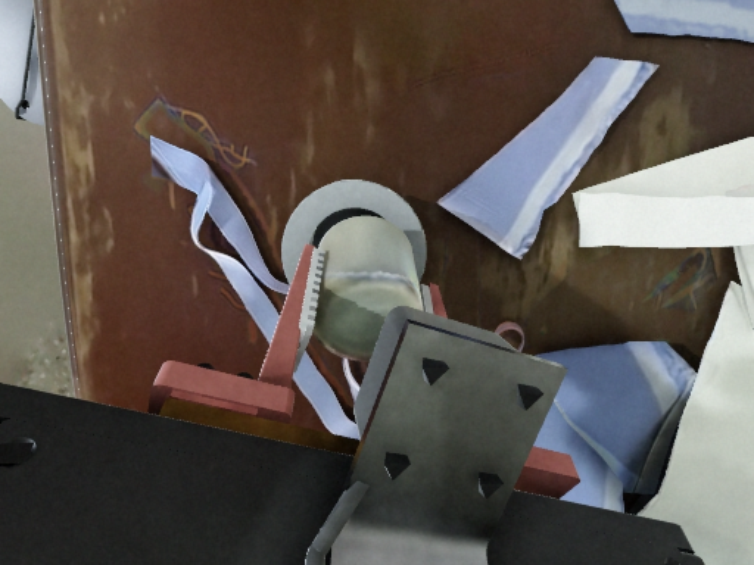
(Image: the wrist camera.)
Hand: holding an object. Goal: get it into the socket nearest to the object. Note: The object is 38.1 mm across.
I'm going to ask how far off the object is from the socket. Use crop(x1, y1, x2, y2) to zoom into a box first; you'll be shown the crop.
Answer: crop(290, 180, 470, 360)
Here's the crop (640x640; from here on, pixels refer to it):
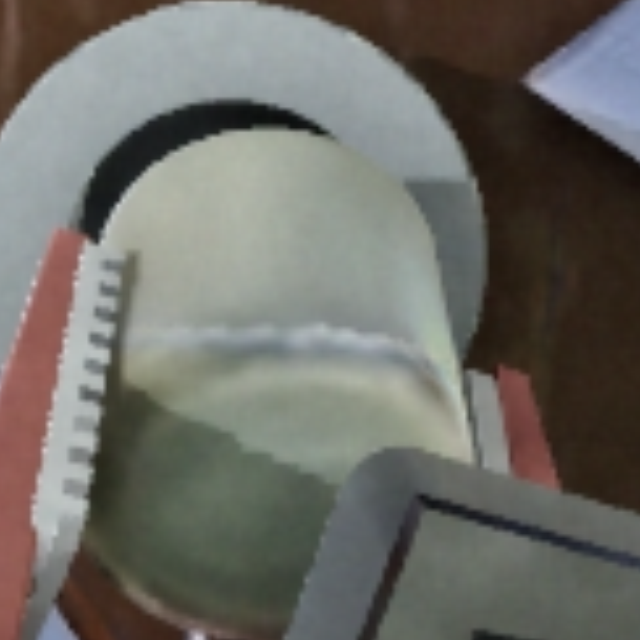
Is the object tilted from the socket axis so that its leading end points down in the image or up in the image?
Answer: Up
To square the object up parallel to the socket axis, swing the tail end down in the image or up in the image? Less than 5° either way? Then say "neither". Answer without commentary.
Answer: Up
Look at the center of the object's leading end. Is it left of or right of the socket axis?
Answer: Right
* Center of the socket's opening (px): (230, 265)
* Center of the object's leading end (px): (267, 274)
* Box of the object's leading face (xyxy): [99, 122, 434, 408]
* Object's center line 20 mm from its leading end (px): (269, 373)
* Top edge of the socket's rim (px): (228, 99)
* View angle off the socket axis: 9.8°
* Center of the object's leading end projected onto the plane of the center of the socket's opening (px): (265, 264)
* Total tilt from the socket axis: 21.0°
